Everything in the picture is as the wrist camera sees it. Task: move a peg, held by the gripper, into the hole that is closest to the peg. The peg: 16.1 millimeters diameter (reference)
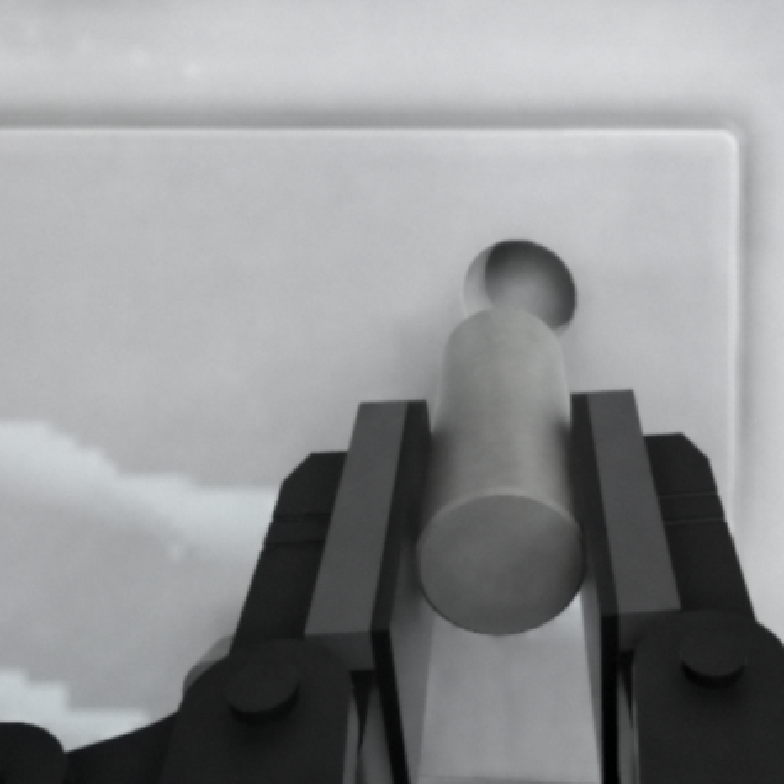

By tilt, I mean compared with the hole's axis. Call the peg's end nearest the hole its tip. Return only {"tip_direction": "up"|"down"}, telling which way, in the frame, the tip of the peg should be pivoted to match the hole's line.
{"tip_direction": "down"}

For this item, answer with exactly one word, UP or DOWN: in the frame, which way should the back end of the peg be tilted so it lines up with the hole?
UP

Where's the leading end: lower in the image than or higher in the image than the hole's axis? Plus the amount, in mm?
5.7 mm lower

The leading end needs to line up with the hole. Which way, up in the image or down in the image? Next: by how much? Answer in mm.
5.7 mm up

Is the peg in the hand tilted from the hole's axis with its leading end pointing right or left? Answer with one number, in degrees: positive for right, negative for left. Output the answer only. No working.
-12

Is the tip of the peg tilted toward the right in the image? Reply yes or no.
no
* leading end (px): (502, 362)
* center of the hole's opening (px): (518, 297)
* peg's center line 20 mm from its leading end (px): (502, 427)
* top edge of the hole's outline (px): (516, 239)
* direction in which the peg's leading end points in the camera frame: [-0.13, -0.35, 0.93]
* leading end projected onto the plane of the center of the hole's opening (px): (526, 335)
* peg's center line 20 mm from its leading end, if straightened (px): (465, 407)
